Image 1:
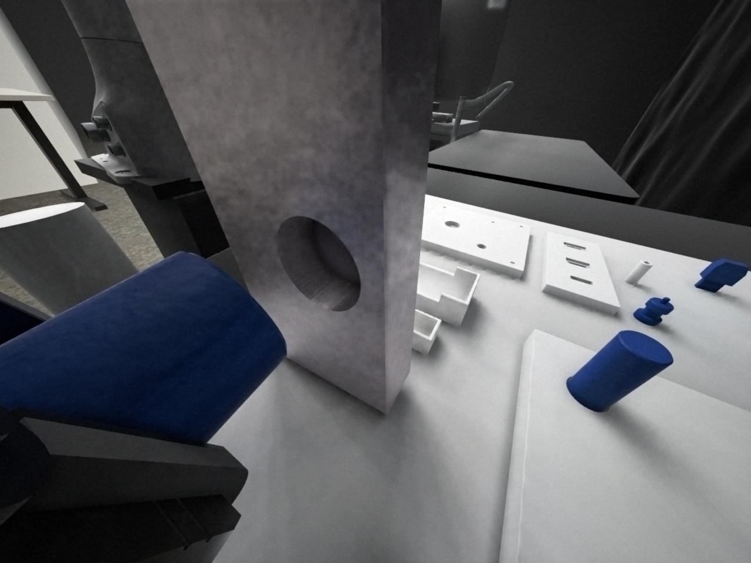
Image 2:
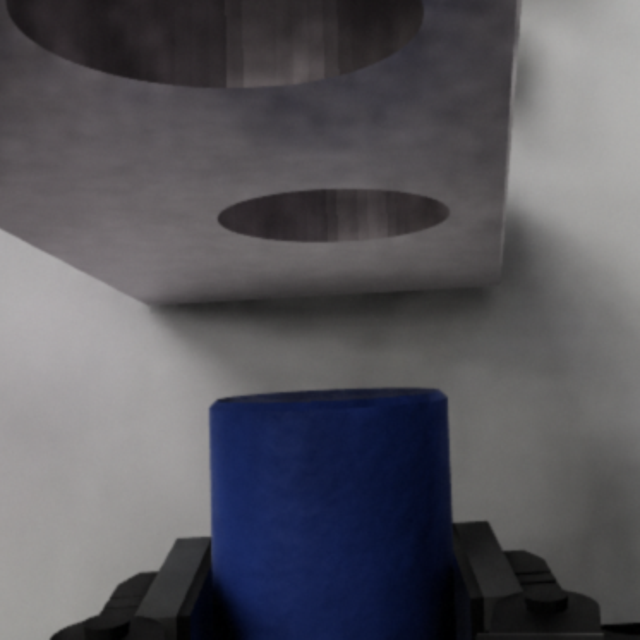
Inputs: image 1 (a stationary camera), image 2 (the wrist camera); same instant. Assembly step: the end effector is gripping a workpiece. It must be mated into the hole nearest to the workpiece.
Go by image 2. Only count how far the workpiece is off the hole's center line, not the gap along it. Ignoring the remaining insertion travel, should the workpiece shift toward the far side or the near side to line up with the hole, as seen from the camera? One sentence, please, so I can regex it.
It should shift toward the far side.

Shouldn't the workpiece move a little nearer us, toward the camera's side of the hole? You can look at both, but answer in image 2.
No

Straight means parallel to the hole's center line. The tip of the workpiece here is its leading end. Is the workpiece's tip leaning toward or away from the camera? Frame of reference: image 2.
It's leaning toward the camera.

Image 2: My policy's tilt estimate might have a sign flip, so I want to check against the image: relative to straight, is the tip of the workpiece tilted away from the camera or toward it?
The tip is tilted toward the camera.

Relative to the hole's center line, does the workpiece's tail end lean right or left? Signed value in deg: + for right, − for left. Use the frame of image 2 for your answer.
0
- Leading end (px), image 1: (236, 308)
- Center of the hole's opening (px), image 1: (316, 268)
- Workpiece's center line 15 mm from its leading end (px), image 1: (171, 359)
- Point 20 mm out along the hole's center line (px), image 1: (263, 305)
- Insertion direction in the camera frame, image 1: [0.50, -0.51, 0.70]
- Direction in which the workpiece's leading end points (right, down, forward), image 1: [0.51, -0.61, 0.61]
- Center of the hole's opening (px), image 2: (335, 218)
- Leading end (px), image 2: (329, 394)
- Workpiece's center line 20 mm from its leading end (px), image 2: (333, 542)
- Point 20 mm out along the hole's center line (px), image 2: (339, 355)
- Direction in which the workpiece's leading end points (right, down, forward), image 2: [-0.04, -1.00, 0.09]
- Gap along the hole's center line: 2.57 cm
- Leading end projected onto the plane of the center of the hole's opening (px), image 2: (324, 214)
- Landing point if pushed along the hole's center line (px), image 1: (311, 259)
